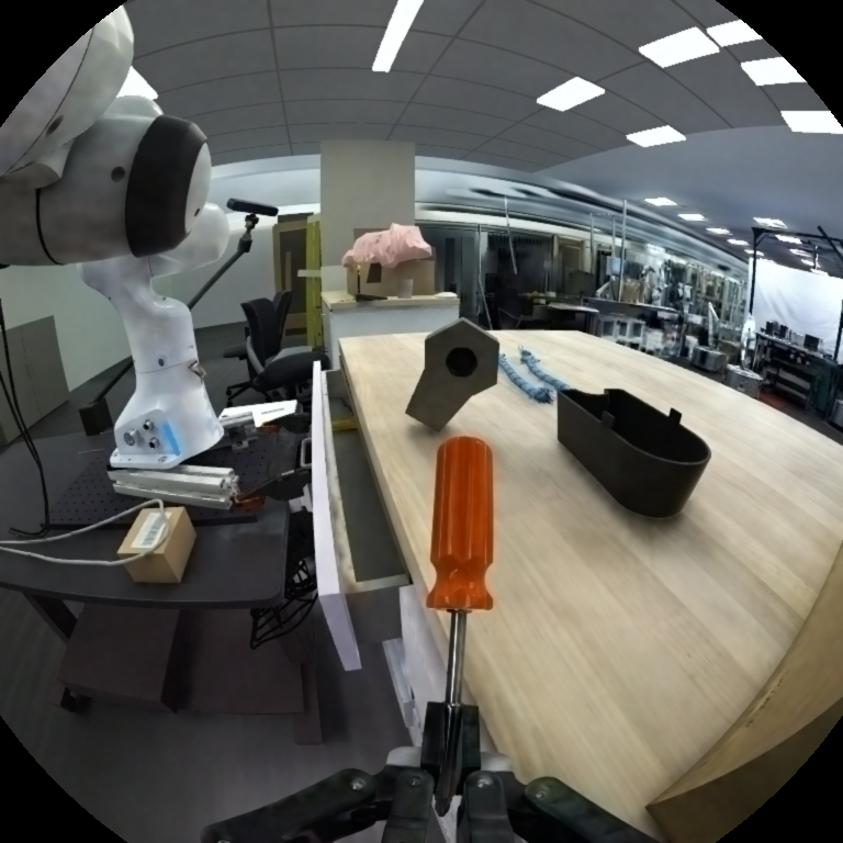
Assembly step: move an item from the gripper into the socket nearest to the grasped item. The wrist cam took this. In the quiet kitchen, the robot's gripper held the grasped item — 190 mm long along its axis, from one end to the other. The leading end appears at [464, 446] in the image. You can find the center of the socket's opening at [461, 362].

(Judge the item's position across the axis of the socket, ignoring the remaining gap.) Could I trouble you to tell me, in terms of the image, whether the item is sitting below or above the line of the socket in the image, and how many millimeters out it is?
Above, 4 mm

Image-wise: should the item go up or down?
Down

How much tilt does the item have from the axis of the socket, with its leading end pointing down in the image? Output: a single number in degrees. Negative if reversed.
-32
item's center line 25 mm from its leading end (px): [463, 489]
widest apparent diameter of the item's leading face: 48 px
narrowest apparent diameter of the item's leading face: 24 px
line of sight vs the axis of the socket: 15°
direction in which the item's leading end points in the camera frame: [0.08, -0.83, 0.56]
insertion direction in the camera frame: [0.11, -0.41, 0.91]
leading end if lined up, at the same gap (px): [460, 452]
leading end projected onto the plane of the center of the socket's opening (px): [463, 359]
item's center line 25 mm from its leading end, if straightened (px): [464, 471]
